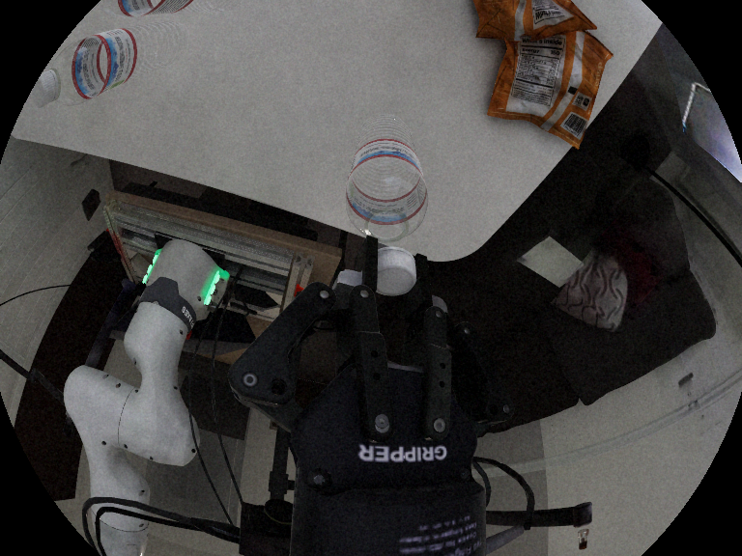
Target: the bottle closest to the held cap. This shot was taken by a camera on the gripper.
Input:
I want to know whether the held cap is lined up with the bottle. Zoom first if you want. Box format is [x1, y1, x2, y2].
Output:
[330, 190, 440, 300]
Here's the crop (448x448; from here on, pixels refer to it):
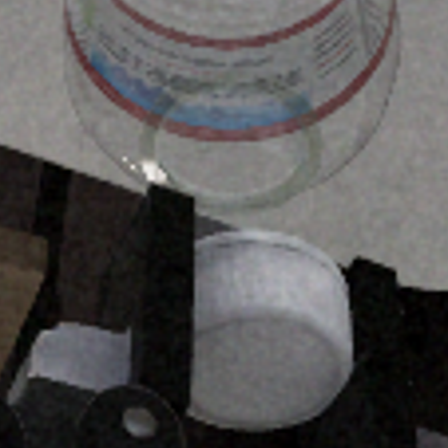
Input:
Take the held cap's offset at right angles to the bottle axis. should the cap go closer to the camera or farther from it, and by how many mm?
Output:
closer to the camera, 7.1 mm
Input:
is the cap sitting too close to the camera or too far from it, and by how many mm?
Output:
too far from the camera, 7.1 mm
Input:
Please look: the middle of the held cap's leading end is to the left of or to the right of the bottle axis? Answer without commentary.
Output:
Right
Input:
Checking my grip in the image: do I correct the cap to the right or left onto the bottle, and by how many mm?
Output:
Left, 2.5 mm
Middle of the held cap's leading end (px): [250, 299]
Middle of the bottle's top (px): [231, 150]
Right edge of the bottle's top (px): [324, 149]
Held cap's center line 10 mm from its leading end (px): [251, 349]
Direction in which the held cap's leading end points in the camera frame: [0.04, -0.75, 0.66]
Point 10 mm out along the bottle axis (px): [232, 191]
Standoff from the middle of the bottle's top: 26.4 mm
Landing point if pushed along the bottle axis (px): [247, 183]
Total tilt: 0.7 degrees
